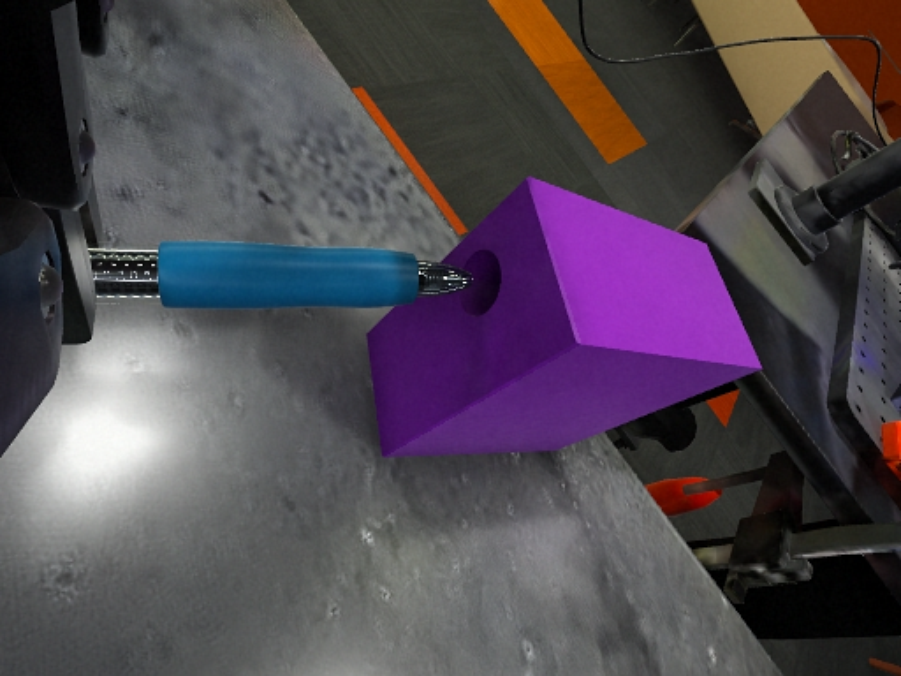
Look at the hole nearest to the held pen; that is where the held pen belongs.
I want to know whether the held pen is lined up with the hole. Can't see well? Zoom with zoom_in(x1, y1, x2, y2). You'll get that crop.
zoom_in(260, 140, 530, 410)
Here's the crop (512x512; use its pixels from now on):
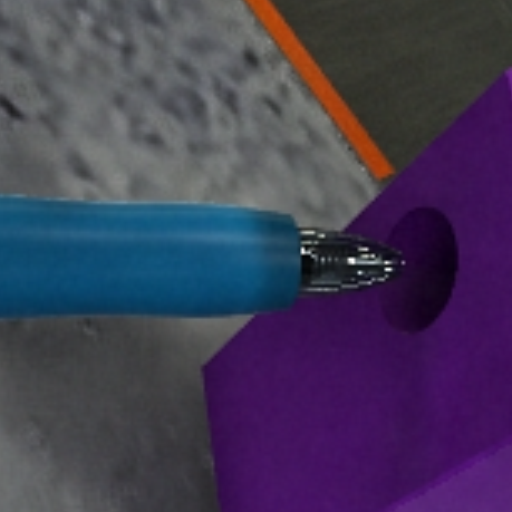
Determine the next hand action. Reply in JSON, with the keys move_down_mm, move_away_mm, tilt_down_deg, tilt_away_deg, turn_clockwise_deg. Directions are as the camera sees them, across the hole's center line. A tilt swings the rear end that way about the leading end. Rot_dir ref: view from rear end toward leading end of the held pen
{"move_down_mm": 0.3, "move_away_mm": -0.3, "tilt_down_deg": -10, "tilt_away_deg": -12, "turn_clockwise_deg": 0}
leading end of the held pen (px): [398, 264]
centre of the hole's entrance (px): [415, 270]
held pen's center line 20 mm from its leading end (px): [210, 261]
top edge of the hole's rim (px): [428, 206]
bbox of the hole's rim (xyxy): [376, 206, 457, 334]
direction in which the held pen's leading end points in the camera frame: [0.93, -0.03, 0.37]
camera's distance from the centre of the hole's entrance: 10.7 cm
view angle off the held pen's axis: 66°
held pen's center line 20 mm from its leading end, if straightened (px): [229, 229]
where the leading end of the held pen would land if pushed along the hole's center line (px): [414, 267]
